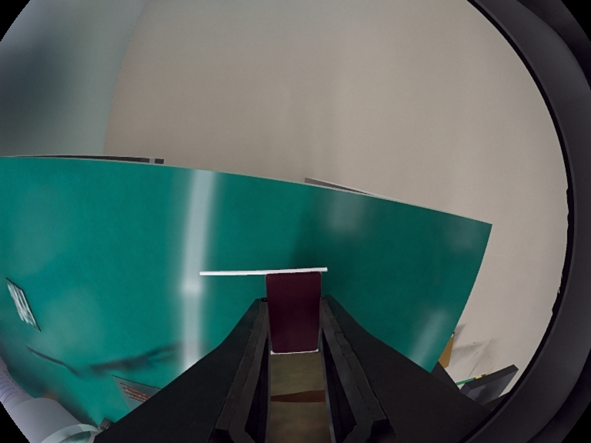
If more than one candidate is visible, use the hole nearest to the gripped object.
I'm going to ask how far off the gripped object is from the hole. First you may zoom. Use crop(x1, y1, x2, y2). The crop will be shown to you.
crop(140, 163, 420, 443)
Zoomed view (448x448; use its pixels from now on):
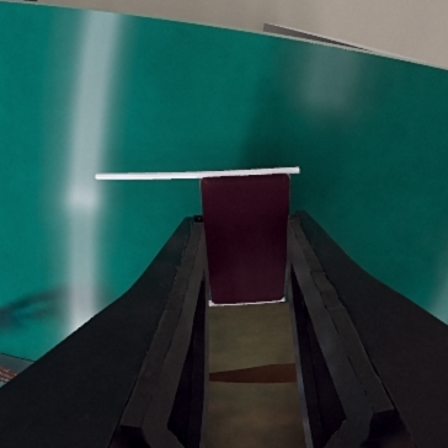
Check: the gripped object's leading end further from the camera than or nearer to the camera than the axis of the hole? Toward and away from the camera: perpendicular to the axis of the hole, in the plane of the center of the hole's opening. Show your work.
Leading end at (208,304), hole at (267,373)
Gap along the axis ≈ 27.5 mm
Pushed straight in, it lands at (209,359)
Its miss has a component of 11.4 px further from the camera
Scale that way ≈ 2.24 px/mm
Offset = 11.4 / 2.24 = 5.1 mm
So: further
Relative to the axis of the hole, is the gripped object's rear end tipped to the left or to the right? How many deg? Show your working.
Leading end at (208,304)
30 mm back along its center line: (200,220)
If it were straight, that would be at (207,220)
The difference has a component of 7.5 px to the left
At about 3.89 px/mm, that's 7.5 / 3.89 = 1.9 mm
Its rear end leans asin(1.9 / 30) = 4° that way, so its leading end points to the right
So: 4° left
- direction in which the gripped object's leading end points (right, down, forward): [0.02, 0.98, 0.20]
